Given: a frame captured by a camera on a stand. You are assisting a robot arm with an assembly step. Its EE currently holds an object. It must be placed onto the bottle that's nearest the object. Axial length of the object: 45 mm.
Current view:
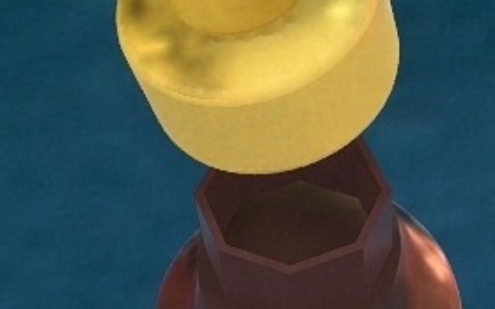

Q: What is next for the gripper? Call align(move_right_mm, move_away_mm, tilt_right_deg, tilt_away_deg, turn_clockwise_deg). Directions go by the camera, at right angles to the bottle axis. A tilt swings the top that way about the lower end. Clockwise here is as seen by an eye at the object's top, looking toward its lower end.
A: align(0.5, -5.7, 9, 2, 0)
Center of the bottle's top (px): [293, 190]
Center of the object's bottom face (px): [276, 74]
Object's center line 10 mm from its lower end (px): [259, 27]
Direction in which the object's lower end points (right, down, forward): [0.20, 0.44, 0.87]
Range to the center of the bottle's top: 20.1 cm
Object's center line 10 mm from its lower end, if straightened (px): [270, 22]
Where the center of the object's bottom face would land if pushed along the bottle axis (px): [286, 161]
